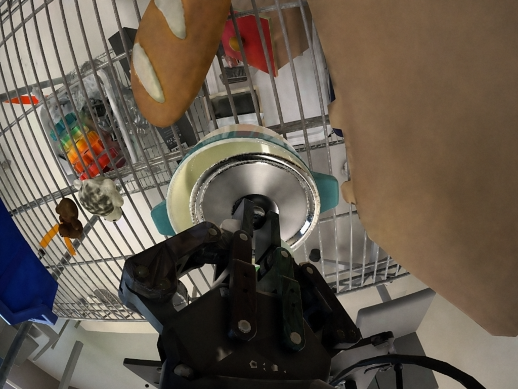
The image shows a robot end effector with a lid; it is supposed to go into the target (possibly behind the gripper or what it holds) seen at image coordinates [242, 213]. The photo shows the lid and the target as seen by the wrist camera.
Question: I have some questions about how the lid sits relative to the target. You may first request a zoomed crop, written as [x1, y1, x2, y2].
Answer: [140, 50, 420, 330]
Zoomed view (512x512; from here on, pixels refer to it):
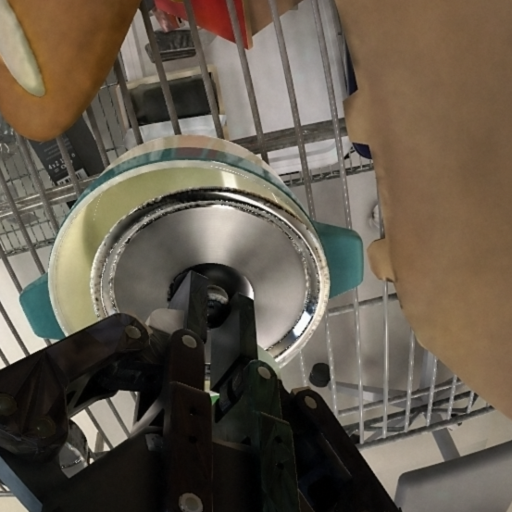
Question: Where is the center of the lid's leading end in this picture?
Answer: (210, 292)
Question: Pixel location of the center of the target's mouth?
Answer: (187, 299)
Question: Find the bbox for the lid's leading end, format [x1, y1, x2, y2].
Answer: [107, 199, 312, 365]
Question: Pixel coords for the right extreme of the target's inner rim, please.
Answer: (322, 298)
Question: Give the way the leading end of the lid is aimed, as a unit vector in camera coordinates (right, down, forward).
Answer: [-0.02, -0.55, 0.84]
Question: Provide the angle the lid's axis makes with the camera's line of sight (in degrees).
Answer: 37
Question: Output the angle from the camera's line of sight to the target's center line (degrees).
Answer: 34
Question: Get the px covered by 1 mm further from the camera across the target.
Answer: 1.9
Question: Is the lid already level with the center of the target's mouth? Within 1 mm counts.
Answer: no
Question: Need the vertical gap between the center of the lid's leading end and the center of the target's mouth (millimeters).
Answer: 7
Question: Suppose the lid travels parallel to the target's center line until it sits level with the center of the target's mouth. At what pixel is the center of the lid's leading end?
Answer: (209, 283)
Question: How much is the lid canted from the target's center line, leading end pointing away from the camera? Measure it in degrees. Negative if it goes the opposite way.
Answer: -3
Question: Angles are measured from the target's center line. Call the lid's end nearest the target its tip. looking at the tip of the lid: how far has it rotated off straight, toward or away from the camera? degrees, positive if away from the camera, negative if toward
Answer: -3°
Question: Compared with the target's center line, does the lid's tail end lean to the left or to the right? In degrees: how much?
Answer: 1° left
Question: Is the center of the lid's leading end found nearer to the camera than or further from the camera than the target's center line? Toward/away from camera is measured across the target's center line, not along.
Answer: nearer
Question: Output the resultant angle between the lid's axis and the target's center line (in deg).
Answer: 3
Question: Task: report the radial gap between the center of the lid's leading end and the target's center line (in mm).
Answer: 13
